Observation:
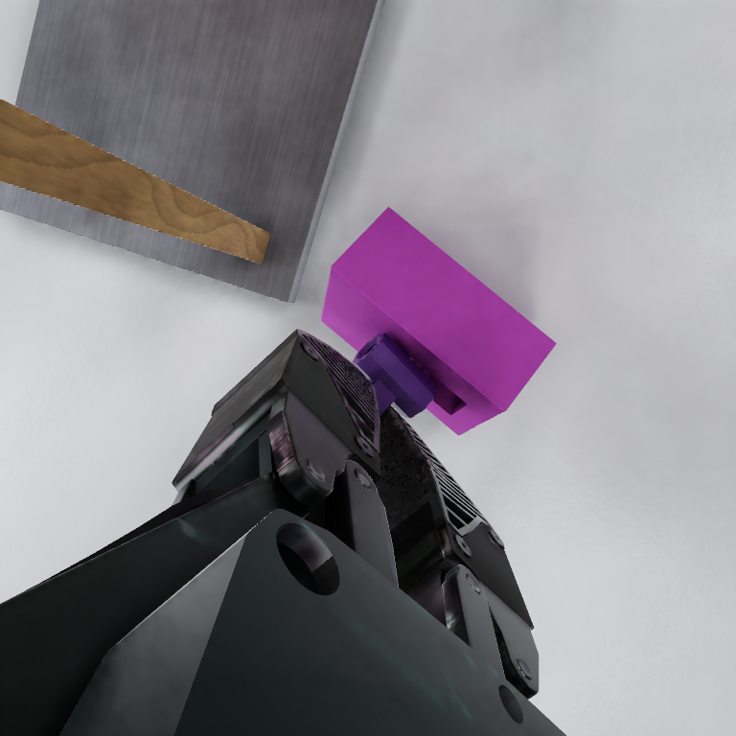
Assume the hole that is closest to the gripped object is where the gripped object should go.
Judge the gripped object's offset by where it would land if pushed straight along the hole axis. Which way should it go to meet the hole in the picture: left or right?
Right
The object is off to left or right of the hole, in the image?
Left
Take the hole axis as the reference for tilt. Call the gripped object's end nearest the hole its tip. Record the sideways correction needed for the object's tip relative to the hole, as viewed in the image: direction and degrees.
Left, 2.0°
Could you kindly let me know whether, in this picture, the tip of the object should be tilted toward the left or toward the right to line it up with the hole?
The tip should be tilted toward the left.
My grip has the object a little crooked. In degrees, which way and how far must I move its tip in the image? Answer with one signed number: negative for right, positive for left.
2.0°
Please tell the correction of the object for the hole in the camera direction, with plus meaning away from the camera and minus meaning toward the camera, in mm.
+7.8 mm
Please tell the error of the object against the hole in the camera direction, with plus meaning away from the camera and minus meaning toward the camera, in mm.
-7.8 mm
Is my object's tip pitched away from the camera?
No.
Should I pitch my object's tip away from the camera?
Yes.
